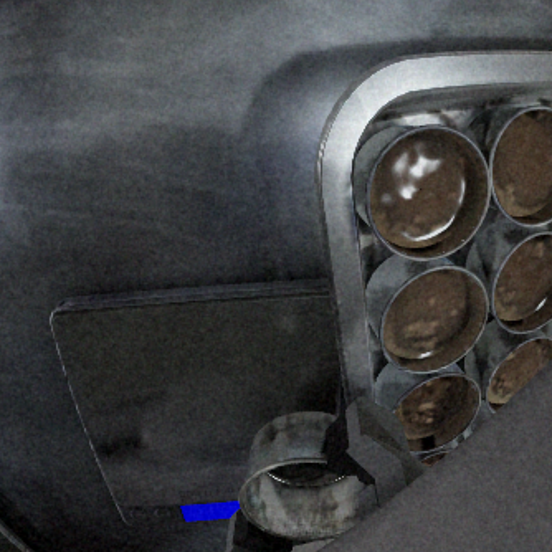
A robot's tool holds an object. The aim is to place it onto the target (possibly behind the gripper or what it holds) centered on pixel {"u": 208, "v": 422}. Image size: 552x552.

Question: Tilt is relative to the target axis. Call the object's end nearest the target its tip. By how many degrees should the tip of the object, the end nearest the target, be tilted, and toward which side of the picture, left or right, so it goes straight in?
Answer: 11° to the left
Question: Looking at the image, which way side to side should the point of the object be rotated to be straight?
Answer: Left
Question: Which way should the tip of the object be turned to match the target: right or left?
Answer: Left
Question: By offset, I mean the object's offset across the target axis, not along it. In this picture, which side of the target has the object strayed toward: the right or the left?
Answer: It has strayed toward the right.
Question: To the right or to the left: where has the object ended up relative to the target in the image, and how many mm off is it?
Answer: To the right, 34.1 mm
